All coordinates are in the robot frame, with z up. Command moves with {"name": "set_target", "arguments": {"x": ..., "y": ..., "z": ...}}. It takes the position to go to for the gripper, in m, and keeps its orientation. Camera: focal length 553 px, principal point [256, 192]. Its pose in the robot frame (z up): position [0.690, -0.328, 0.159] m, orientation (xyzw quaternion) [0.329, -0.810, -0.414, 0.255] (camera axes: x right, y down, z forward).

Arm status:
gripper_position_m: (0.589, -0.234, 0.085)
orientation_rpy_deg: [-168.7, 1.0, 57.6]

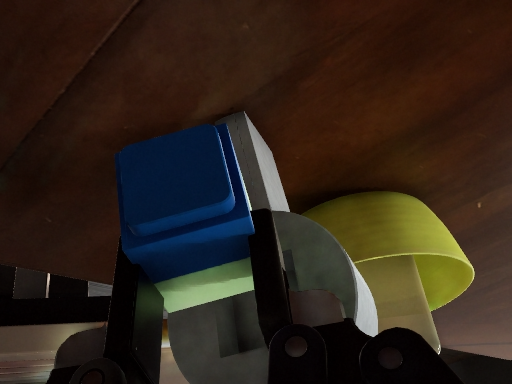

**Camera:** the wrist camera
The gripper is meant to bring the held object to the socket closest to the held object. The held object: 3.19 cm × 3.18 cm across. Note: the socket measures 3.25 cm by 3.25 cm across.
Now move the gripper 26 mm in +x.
{"name": "set_target", "arguments": {"x": 0.615, "y": -0.234, "z": 0.085}}
